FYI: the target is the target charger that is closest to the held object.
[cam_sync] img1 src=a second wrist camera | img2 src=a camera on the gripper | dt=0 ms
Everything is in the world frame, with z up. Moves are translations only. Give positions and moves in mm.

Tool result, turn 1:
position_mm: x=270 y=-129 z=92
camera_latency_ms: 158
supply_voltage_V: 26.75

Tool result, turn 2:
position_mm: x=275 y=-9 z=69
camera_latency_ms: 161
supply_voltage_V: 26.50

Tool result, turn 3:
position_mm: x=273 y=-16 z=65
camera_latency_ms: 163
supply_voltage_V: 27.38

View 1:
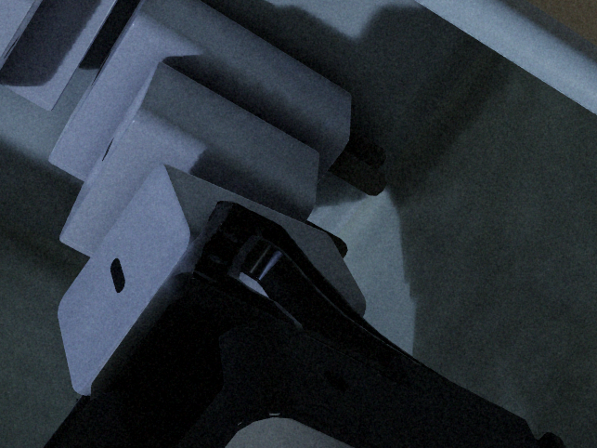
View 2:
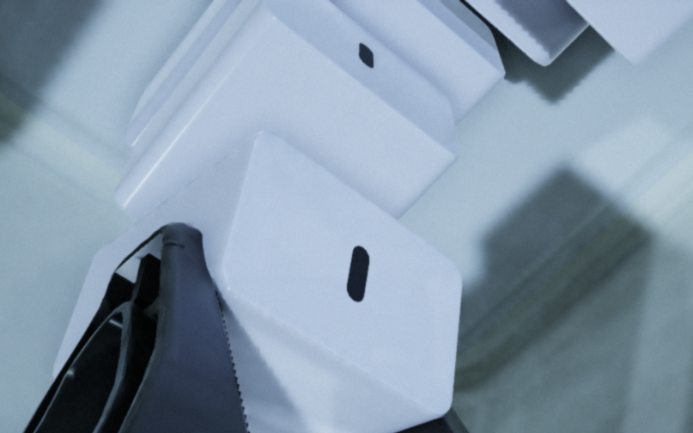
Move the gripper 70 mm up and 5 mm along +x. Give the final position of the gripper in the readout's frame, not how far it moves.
x=278 y=-16 z=135

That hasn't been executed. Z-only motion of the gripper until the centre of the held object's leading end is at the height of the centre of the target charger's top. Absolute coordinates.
x=273 y=-16 z=51

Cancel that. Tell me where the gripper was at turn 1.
x=270 y=-129 z=92
